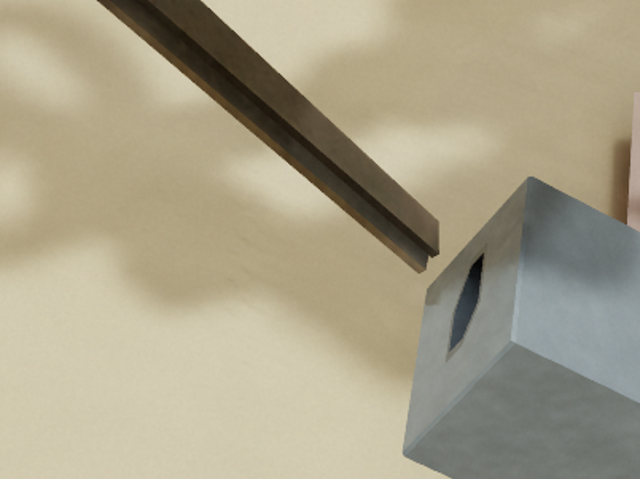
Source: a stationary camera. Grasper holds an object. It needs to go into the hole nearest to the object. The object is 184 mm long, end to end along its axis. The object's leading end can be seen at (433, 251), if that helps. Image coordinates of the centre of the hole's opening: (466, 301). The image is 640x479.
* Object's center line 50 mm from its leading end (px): (185, 33)
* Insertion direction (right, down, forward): [0.83, 0.44, 0.33]
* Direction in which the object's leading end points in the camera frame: [0.63, 0.62, 0.47]
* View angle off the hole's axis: 71°
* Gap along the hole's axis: 6.4 mm
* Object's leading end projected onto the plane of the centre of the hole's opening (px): (470, 269)

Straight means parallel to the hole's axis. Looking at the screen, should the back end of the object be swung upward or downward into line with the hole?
downward

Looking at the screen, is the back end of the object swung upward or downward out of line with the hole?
upward

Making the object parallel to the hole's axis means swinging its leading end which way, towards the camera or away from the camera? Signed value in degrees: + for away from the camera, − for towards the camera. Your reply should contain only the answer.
-11

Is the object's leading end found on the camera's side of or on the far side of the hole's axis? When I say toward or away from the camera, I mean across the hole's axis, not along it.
Far side

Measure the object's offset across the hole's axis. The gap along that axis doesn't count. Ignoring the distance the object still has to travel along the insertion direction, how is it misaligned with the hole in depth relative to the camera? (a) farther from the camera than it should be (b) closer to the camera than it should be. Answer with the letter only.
a

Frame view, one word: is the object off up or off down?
up

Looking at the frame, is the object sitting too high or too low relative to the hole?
Too high
